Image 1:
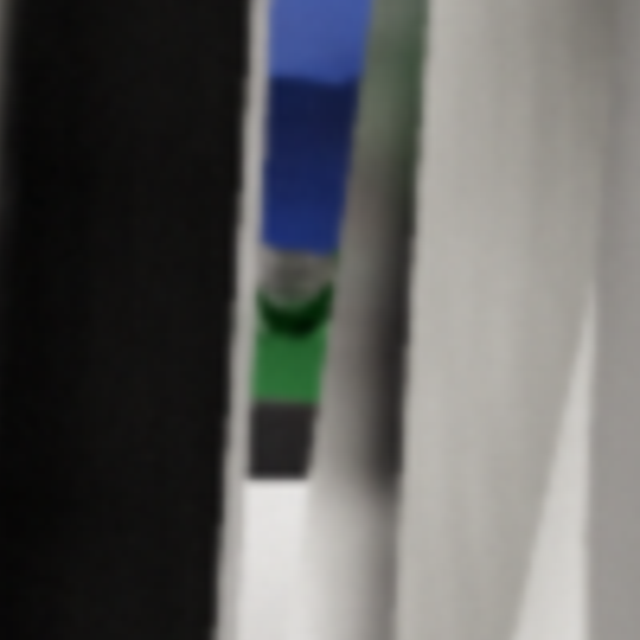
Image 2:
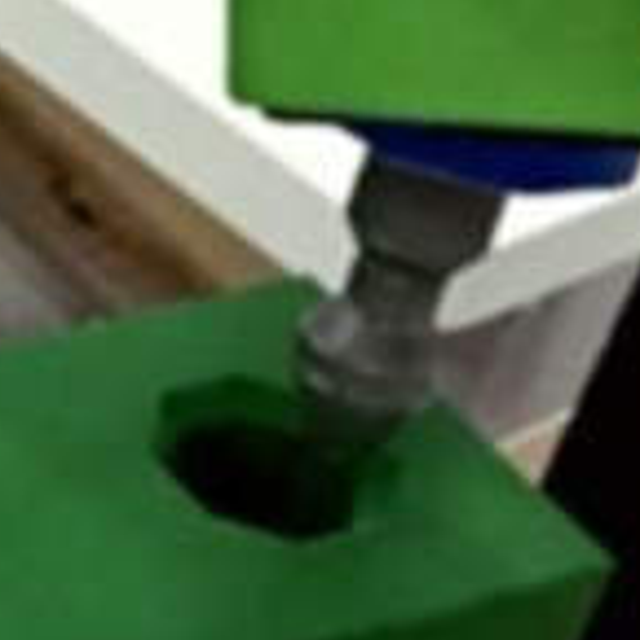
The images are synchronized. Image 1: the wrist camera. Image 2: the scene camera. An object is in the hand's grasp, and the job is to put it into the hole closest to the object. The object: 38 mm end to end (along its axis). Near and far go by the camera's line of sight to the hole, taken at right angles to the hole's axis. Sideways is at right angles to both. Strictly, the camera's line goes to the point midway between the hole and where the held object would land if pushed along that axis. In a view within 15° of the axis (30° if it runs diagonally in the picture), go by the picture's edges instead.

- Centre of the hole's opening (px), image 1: (289, 278)
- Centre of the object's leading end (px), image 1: (289, 292)
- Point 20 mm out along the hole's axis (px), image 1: (253, 164)
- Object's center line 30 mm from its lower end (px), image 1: (306, 63)
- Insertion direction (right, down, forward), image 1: [0.14, 0.61, 0.78]
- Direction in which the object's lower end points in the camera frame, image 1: [-0.04, 0.72, 0.70]
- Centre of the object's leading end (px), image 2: (335, 445)
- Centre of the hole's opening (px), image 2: (274, 457)
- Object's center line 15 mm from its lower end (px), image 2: (440, 164)
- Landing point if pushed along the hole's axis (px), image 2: (318, 486)
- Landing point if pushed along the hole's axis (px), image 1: (293, 306)

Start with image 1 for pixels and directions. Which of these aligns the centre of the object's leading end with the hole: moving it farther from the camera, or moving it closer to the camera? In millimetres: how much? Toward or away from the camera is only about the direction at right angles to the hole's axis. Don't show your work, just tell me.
Farther, 3 mm

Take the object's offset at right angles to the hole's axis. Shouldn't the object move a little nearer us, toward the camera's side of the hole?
No

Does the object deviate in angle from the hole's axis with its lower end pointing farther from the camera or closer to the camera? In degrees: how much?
Closer, 5 deg

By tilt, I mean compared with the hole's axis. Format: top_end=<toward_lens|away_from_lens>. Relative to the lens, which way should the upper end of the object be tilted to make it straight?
top_end=toward_lens

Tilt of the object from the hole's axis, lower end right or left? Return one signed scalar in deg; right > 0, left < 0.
-12

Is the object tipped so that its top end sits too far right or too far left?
right

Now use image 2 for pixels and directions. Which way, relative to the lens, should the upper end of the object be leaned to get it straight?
Toward the lens

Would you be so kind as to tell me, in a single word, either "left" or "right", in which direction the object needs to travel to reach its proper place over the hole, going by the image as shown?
left

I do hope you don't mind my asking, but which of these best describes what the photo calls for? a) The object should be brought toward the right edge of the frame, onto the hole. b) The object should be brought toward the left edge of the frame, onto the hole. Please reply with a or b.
b
